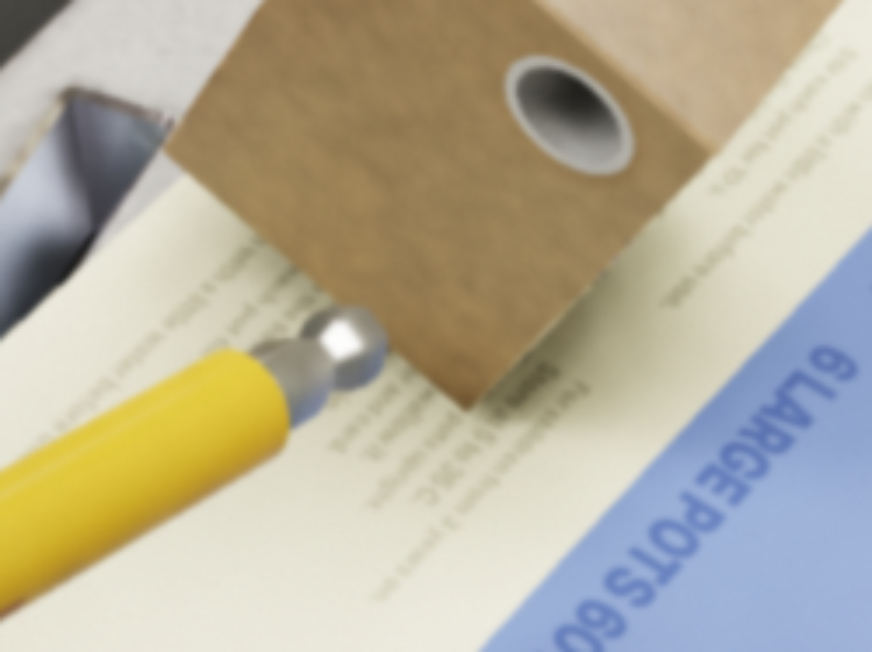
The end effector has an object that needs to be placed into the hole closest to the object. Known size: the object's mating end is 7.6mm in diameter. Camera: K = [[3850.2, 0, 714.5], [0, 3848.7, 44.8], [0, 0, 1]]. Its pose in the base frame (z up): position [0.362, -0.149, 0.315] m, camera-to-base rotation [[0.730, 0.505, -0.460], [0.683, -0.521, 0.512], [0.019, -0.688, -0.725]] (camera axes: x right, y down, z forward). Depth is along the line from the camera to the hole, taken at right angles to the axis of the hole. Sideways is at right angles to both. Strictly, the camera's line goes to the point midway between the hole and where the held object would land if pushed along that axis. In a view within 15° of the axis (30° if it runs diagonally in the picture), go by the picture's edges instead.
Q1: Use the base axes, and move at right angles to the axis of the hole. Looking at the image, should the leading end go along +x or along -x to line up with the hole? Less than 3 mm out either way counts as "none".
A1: none

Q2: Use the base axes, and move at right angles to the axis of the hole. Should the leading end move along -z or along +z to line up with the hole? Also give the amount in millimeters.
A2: -z, 0.1 mm

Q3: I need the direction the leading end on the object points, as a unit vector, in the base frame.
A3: [-0.10, 0.94, -0.33]

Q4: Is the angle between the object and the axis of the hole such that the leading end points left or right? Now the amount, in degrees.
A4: right, 14 degrees

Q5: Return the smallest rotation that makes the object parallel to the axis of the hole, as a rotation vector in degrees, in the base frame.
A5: [19, 4, 6]

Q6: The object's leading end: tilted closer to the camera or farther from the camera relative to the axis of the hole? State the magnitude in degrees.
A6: farther, 15 degrees

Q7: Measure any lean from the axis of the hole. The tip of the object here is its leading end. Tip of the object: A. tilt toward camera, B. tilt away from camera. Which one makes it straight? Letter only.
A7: A

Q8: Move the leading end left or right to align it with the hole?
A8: right

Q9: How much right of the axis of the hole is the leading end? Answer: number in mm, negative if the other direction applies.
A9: -0.7

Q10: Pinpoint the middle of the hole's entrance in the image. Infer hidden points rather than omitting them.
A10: [568, 115]

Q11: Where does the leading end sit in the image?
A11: [365, 335]

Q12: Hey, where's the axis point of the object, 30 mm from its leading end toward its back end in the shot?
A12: [39, 523]

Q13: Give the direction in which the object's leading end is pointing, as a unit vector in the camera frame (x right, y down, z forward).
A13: [0.56, -0.31, 0.77]

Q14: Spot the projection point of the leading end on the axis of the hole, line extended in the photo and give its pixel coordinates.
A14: [375, 341]

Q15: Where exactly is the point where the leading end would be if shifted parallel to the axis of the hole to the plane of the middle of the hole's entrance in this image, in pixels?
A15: [558, 110]
